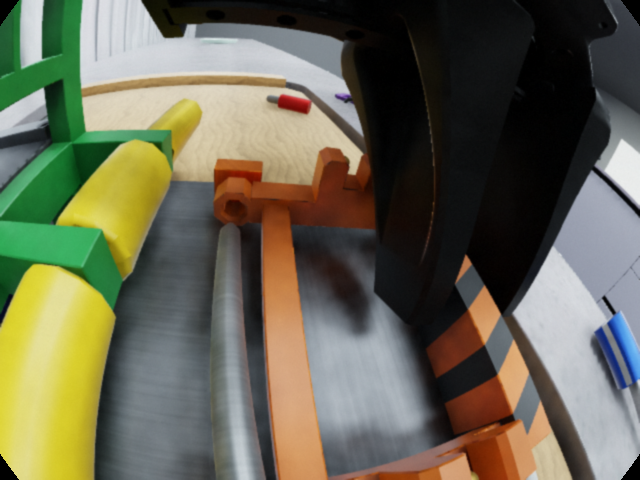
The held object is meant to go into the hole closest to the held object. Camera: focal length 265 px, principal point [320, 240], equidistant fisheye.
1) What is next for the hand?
Tilt the held object's rear end 15 degrees to the far side, pivoting on its leading end. Shift the held object 2.3 mm to the near side. Then guide it straight in.
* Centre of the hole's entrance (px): [233, 210]
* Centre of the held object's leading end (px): [230, 225]
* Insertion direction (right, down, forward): [-0.16, -0.69, 0.70]
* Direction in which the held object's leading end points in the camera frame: [-0.26, -0.49, 0.83]
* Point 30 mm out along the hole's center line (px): [224, 290]
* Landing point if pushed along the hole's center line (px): [232, 215]
